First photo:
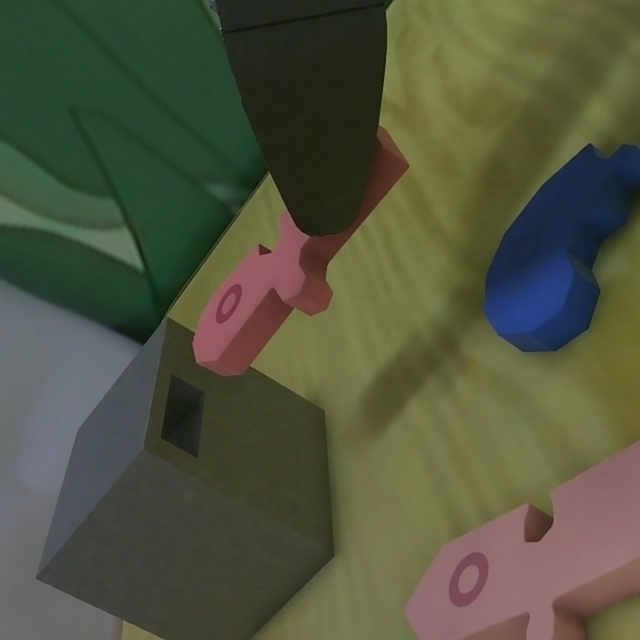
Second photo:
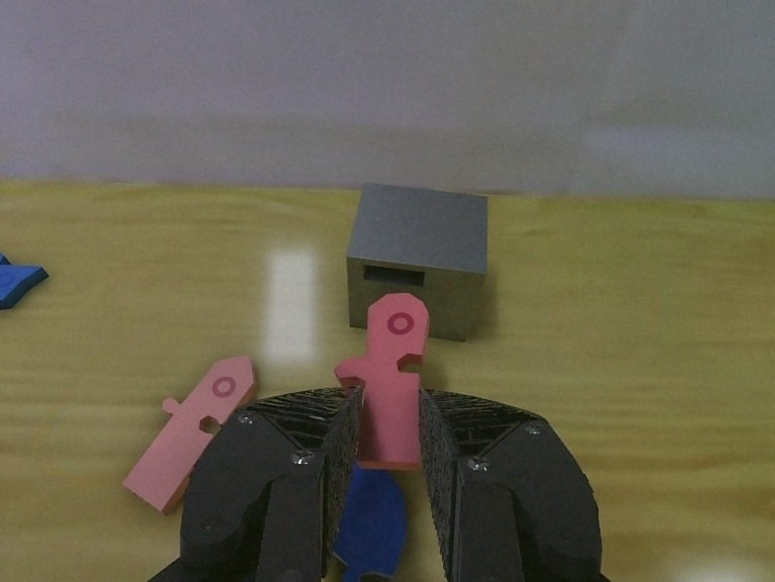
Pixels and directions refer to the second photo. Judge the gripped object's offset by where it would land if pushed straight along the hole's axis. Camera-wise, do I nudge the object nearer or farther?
farther

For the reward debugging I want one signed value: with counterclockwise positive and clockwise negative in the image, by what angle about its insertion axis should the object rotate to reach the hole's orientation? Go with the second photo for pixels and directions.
-9°

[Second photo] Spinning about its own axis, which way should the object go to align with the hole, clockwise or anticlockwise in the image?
It should go clockwise.

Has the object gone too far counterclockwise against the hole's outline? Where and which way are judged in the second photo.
Yes

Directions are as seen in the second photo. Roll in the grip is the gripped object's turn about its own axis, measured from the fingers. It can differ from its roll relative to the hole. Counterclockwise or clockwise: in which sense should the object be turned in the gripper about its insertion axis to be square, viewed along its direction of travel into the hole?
Clockwise

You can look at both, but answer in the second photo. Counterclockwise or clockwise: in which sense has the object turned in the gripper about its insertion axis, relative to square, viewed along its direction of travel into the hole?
Counterclockwise

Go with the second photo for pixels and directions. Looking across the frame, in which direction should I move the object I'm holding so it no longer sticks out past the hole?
To the left.

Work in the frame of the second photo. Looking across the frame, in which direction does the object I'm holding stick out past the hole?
To the right.

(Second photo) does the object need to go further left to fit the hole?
yes

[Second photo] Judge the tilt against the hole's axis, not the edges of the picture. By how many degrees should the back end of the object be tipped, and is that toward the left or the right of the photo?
3°, toward the left.

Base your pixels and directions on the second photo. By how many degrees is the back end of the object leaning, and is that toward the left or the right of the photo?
3°, toward the right.

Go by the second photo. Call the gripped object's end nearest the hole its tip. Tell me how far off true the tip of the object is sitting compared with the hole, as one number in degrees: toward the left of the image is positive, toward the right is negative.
3°
